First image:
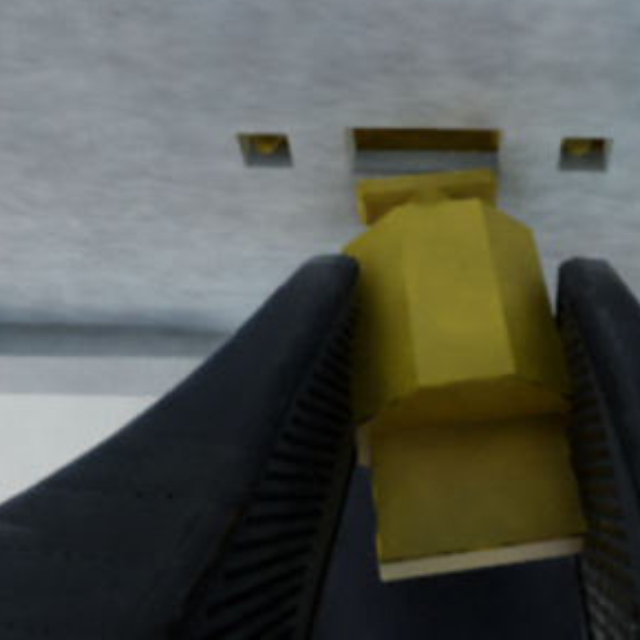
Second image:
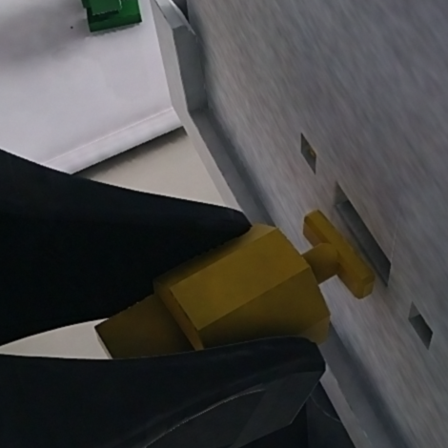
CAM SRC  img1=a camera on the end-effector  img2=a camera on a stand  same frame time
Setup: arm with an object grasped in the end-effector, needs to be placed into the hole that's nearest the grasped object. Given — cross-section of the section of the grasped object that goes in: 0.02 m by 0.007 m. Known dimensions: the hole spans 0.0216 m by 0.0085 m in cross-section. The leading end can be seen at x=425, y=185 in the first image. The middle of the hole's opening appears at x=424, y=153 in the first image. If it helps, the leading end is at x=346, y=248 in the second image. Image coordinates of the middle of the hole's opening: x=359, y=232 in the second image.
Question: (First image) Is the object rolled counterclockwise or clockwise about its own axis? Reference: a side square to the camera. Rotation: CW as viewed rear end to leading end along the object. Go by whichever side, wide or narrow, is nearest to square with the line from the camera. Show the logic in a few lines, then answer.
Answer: Across its leading end, its midline runs from x=356, y=192 to x=493, y=179
Square to the camera, that would run from x=357, y=196 to x=493, y=175
So it's rolled about 5° clockwise
=> Clockwise
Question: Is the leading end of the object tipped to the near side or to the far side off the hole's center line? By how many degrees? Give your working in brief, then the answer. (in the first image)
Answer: If it were straight, the object would be seen about 50° from end-on
It's seen about 49° from end-on
Its rear end leans 50 - 49 = 1° to the near side, so its leading end points to the far side
=> Far side, 1°
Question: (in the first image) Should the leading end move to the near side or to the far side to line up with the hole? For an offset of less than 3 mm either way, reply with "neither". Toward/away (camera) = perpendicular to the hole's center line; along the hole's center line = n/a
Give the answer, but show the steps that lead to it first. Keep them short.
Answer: The first image: leading end at x=425, y=185, hole at x=424, y=153
The second image: leading end at x=346, y=248, hole at x=359, y=232
Let g be the gap along the axis, d the offset away from the first image's camera, and s the offset to the right in the first image
s ≈ 0.4 mm
In the first image it looks 4.7 mm out along the axis: 0.74 g + 0.67 d = 4.7
In the second image it looks 3.8 mm out along the axis: 0.95 g + 0.28 d - 0.14 s = 3.8
Solving: g = 3.0 mm, d = 3.8 mm
=> Near side
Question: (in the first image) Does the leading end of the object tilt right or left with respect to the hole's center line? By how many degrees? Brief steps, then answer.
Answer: Leading end at x=425, y=185
50 mm back along its center line: x=480, y=533
If it were straight, that would be at x=406, y=542
The difference has a component of 72.7 px right
At about 9.27 px/mm, that's 72.7 / 9.27 = 7.8 mm
Its rear end leans asin(7.8 / 50) = 9° that way, so its leading end points left
=> Left, 9°
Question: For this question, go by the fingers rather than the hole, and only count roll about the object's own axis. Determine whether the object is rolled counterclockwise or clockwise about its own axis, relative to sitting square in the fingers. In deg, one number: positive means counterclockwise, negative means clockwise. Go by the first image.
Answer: -1
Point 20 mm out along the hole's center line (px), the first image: x=418, y=268
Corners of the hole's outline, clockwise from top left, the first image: x=346, y=130, x=500, y=132, x=498, y=174, x=352, y=172
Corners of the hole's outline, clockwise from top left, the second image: x=335, y=181, x=388, y=262, x=384, y=285, x=333, y=206
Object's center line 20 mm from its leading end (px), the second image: x=265, y=295
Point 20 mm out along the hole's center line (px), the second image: x=270, y=268
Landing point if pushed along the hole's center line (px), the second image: x=358, y=243
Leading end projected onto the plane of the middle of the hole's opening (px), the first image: x=426, y=170
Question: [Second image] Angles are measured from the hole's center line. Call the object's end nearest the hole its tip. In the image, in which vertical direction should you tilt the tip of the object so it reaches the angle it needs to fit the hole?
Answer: Down
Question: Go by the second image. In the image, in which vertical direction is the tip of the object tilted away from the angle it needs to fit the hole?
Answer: Up
